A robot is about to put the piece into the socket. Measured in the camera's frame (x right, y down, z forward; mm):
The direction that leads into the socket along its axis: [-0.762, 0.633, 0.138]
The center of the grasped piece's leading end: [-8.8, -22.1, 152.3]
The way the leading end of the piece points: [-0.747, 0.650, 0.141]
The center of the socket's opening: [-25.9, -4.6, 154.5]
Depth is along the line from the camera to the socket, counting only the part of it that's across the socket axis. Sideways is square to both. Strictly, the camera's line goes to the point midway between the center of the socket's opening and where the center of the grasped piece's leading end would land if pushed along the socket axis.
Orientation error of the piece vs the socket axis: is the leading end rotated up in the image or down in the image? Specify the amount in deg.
1° down
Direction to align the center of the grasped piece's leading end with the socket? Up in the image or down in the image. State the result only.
Down
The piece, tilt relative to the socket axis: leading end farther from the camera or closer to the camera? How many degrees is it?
0°
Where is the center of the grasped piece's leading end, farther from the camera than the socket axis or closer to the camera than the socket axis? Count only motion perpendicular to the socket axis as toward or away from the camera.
Farther
